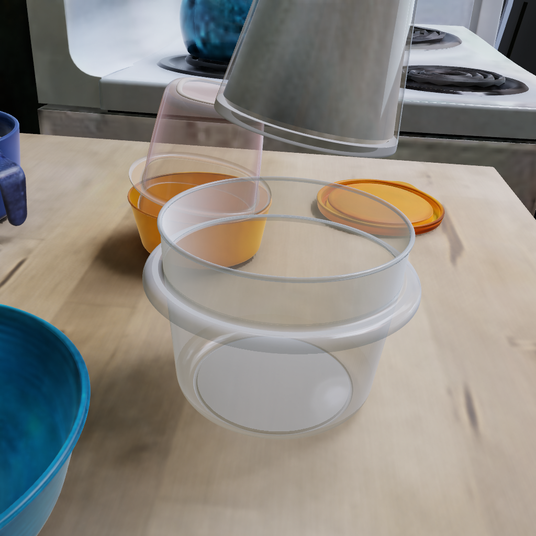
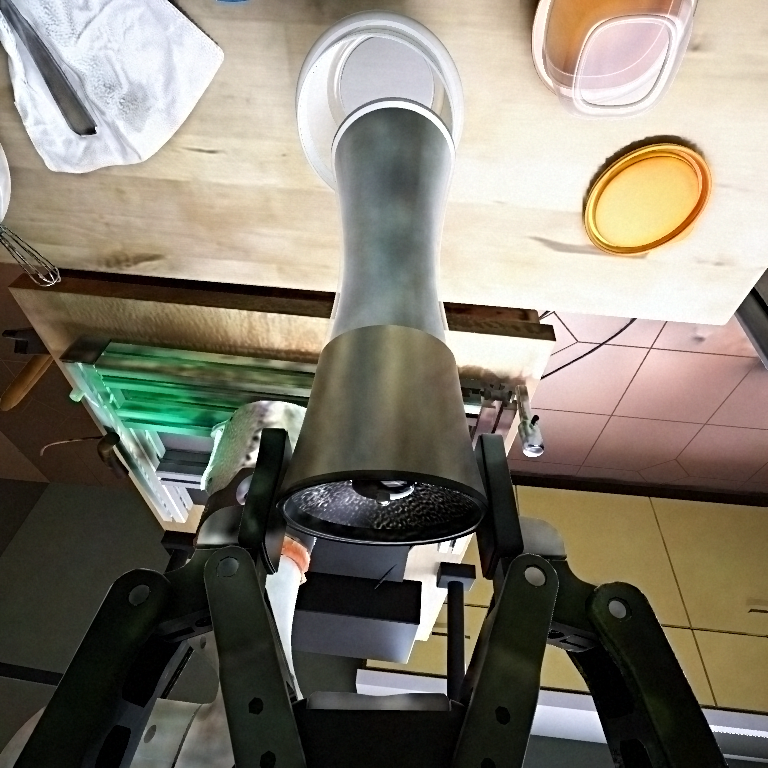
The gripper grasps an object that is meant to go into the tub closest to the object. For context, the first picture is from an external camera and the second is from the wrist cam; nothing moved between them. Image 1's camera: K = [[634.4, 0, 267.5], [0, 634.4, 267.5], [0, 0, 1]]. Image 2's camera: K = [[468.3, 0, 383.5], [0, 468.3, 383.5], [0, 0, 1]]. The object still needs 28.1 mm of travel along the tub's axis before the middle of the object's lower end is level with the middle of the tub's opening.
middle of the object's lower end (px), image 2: (393, 161)
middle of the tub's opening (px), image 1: (286, 219)
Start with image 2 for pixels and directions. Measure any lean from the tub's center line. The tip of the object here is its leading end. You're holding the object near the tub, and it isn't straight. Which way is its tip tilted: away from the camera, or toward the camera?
toward
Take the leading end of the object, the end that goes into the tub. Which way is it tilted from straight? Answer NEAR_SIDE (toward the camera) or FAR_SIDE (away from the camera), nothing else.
NEAR_SIDE
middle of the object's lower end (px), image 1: (304, 128)
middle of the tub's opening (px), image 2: (374, 131)
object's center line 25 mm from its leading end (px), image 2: (392, 192)
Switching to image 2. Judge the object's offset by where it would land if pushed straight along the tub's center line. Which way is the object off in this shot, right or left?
It's off to the right.
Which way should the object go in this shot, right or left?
It should go left.
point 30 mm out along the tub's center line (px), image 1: (292, 131)
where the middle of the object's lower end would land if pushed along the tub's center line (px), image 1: (298, 206)
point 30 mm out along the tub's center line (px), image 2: (367, 153)
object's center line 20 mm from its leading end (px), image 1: (320, 67)
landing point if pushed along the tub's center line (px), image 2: (397, 140)
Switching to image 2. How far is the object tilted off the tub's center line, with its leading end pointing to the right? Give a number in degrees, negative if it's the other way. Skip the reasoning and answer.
-6.4
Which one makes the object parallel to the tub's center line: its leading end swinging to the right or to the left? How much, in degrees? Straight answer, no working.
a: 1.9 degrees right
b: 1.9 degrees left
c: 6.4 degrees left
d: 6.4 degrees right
d
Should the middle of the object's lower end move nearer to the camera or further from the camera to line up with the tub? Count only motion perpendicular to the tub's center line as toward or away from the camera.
nearer
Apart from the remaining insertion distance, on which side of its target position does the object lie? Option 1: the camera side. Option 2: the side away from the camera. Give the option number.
2
